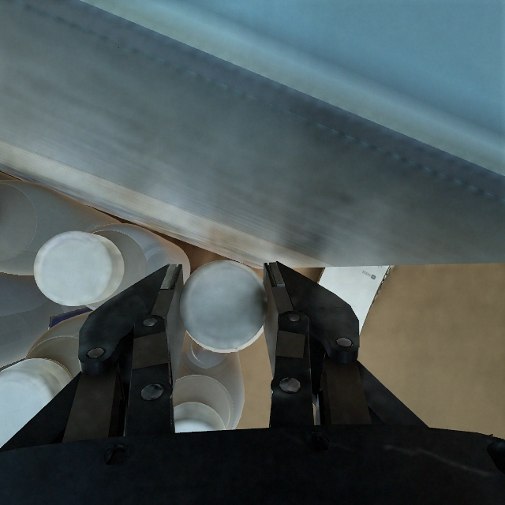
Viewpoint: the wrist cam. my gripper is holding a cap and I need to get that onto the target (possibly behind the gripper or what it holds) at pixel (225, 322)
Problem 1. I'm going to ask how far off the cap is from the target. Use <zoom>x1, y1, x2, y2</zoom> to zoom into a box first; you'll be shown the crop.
<zoom>140, 180, 330, 370</zoom>
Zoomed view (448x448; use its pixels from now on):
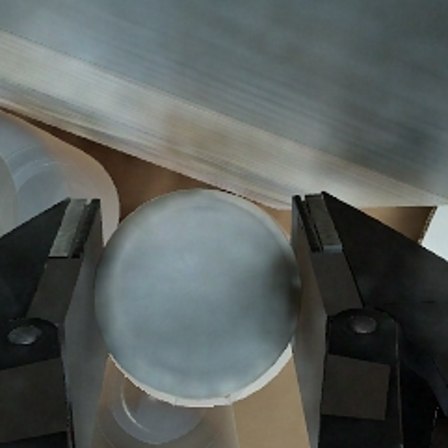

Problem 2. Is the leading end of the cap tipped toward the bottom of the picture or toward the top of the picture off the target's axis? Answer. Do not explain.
down

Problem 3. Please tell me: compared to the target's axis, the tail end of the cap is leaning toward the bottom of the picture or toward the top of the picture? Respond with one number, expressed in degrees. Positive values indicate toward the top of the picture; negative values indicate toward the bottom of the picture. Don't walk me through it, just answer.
13

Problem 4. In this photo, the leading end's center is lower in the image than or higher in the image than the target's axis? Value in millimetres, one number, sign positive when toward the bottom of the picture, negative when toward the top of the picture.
-7

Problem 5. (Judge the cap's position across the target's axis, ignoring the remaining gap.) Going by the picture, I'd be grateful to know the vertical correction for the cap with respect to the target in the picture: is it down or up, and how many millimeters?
Down, 7 mm
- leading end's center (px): [199, 301]
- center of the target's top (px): [202, 335]
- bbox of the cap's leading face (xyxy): [103, 210, 292, 399]
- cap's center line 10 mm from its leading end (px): [198, 294]
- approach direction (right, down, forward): [-0.09, 0.05, 0.99]
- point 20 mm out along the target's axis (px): [202, 355]
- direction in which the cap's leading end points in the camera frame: [-0.08, 0.28, 0.96]

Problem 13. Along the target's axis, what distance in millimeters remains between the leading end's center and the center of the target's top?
Can't tell exactly from nearly end-on: probably 0 to 15 mm. A side view would help.
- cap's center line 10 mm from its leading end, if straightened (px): [198, 308]
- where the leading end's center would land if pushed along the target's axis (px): [199, 295]
